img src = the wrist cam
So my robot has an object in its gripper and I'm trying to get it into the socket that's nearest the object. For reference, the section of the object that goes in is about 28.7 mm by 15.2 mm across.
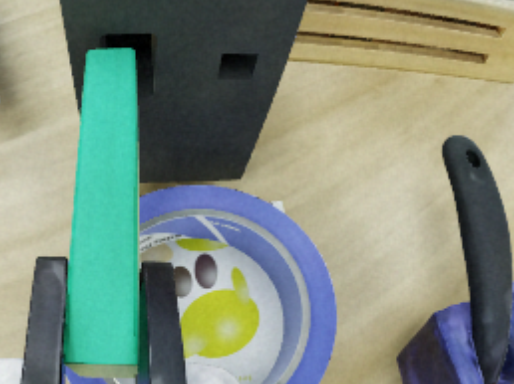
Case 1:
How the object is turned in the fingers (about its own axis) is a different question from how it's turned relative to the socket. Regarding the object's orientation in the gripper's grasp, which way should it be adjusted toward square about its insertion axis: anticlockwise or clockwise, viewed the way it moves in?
Clockwise
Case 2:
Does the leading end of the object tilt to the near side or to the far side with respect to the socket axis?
far side
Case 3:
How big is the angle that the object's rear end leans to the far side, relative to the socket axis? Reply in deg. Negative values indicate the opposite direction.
-3.2
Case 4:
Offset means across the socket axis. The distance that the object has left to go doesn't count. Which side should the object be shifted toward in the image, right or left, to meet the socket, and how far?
Right, 5.2 mm
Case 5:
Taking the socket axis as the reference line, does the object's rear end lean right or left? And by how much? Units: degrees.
left, 0.7°
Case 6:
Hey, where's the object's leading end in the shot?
(113, 80)
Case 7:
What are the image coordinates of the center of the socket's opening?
(129, 68)
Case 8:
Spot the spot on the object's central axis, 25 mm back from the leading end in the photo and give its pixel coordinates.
(111, 141)
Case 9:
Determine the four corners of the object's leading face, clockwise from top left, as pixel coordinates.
(85, 49), (135, 47), (137, 108), (95, 109)
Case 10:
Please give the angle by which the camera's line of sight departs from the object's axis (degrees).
45.5°
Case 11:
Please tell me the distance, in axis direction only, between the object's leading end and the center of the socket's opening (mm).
5.5 mm
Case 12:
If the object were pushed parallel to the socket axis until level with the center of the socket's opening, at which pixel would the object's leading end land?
(113, 68)
